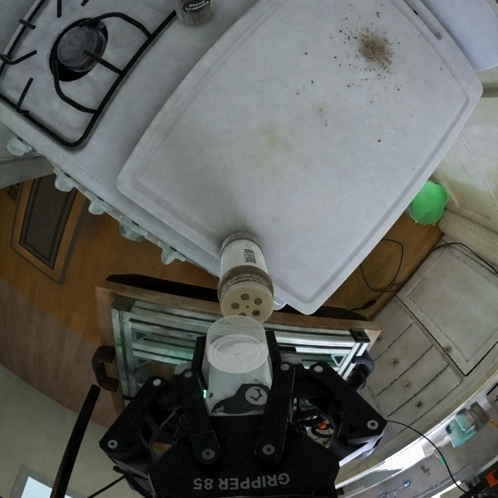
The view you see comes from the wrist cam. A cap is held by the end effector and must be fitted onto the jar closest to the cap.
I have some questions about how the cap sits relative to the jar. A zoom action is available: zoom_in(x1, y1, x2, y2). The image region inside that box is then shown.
zoom_in(180, 260, 320, 400)
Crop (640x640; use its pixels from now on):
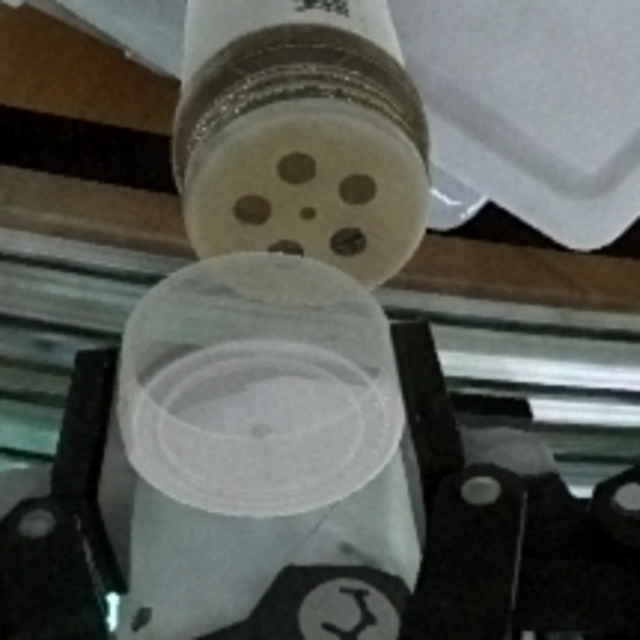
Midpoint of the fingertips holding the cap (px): [258, 370]
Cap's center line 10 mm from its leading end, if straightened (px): [259, 395]
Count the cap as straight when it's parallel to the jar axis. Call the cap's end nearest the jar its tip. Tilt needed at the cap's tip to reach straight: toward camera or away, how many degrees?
Away, 2.5°
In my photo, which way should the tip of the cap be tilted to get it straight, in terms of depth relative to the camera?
Away from the camera
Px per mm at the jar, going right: 6.3
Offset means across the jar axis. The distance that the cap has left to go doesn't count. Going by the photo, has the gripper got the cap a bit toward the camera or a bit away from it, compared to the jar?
A bit away from the camera, 21.4 mm.
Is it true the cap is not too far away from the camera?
No
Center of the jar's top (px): [308, 215]
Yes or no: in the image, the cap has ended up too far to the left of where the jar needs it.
Yes
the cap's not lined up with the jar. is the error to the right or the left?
to the left
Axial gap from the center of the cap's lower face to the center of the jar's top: 8.0 mm
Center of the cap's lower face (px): [257, 353]
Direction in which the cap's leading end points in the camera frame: [-0.07, -0.42, 0.90]
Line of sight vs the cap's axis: 44.6 degrees
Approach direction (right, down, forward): [-0.08, -0.38, 0.92]
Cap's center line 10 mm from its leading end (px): [259, 397]
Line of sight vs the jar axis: 35.6 degrees
